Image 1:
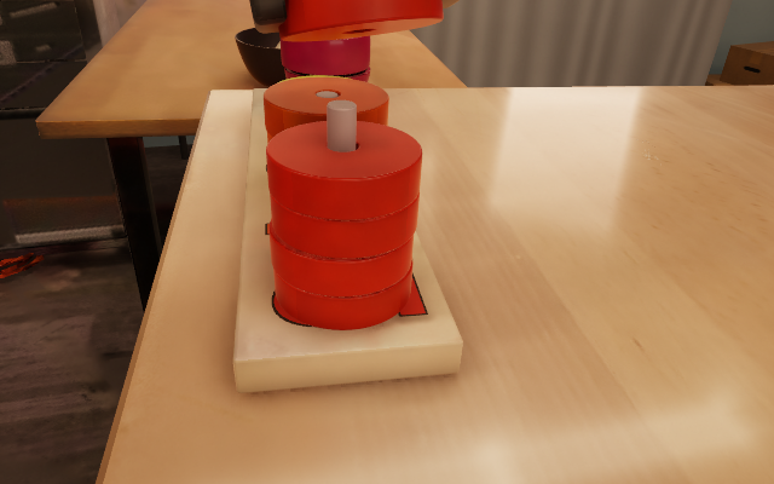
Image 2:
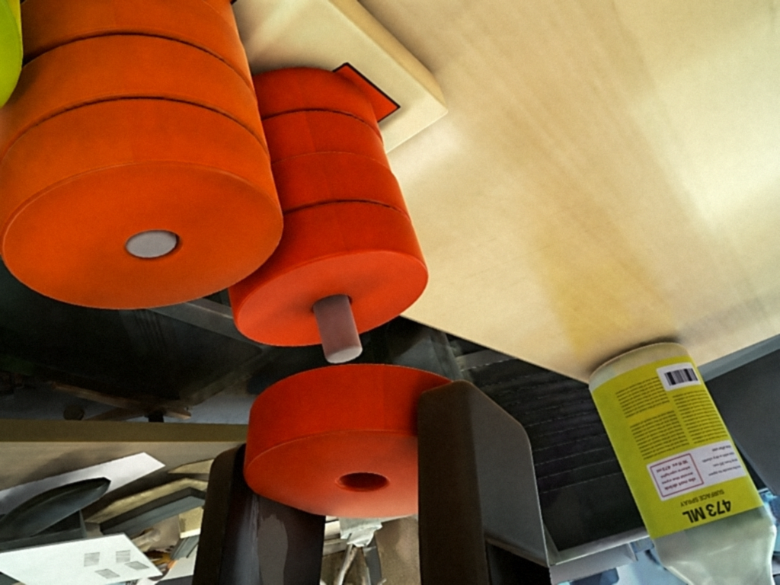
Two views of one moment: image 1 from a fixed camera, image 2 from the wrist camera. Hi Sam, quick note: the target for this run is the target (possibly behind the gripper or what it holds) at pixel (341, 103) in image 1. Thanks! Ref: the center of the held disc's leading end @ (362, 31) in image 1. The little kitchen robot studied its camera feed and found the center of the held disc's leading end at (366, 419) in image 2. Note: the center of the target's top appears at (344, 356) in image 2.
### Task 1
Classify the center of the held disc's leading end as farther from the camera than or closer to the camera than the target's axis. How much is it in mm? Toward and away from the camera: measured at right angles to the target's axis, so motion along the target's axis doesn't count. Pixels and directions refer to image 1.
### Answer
Farther, 7.4 mm
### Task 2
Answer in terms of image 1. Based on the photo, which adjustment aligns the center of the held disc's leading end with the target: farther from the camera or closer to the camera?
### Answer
Closer
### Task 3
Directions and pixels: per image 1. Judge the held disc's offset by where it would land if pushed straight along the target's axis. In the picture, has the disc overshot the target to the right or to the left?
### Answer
It has overshot to the right.
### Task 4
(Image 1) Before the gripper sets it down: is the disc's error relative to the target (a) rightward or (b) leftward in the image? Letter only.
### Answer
a
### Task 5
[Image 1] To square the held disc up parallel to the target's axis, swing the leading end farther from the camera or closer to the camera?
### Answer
Farther
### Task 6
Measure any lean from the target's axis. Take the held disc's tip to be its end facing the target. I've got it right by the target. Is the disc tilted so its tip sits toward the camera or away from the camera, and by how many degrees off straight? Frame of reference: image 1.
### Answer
Tip toward the camera, 16°
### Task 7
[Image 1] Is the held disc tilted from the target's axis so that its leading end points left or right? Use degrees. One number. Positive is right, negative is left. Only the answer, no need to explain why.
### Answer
8
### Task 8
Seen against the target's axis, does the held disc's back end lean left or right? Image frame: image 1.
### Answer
Left
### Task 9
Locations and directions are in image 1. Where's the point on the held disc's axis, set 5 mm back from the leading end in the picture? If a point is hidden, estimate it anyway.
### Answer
(359, 7)
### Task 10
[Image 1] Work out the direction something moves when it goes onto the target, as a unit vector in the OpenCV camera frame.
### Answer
[-0.04, 0.86, 0.52]
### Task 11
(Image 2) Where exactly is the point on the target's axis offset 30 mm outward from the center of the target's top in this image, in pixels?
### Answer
(388, 524)
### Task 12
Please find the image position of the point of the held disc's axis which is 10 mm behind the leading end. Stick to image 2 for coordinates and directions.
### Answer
(366, 479)
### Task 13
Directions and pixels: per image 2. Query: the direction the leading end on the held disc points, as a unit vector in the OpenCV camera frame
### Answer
[-0.01, -0.82, 0.58]
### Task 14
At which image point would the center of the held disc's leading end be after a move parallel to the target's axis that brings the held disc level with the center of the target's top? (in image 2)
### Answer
(344, 337)
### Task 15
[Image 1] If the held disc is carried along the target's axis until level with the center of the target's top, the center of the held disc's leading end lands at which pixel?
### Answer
(360, 94)
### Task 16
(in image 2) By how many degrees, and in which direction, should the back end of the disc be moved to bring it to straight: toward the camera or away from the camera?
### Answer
11°, away from the camera
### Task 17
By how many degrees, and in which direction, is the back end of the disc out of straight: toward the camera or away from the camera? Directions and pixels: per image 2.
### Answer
11°, toward the camera
